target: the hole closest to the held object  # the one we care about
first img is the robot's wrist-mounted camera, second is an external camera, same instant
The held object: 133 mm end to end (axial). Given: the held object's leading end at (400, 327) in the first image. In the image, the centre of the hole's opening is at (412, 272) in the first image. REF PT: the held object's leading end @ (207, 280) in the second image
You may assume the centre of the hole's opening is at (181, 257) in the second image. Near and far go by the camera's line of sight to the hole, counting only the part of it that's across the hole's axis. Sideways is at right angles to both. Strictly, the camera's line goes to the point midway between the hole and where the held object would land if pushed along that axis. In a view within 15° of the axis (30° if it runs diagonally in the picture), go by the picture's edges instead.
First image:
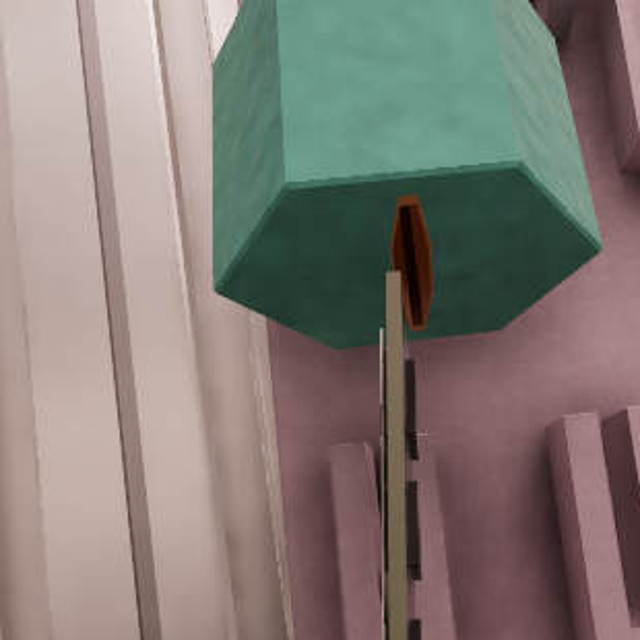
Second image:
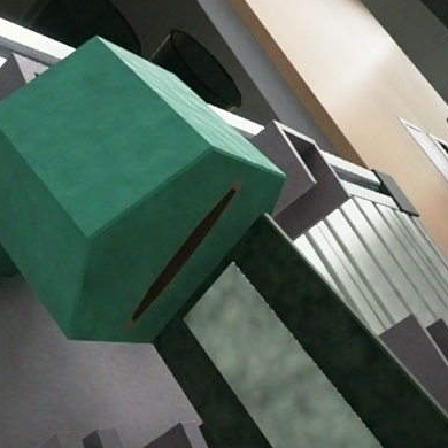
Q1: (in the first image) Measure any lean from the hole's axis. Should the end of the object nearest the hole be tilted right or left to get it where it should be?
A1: left

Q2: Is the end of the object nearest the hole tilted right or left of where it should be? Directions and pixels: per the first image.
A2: right

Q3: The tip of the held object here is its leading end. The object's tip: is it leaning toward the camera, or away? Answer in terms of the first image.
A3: toward

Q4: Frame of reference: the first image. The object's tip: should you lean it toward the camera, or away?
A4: away

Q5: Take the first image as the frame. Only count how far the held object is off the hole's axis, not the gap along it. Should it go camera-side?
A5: No.
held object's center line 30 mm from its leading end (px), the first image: (404, 582)
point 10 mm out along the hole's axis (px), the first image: (421, 342)
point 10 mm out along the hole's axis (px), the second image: (213, 294)
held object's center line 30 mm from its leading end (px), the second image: (312, 417)
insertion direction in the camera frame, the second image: [-0.54, -0.61, 0.58]
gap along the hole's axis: 8 mm
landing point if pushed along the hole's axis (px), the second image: (179, 248)
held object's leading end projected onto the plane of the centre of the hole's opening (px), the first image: (393, 267)

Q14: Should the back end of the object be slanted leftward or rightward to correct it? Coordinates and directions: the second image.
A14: It should be slanted rightward.

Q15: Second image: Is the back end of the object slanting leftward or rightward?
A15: It slants leftward.
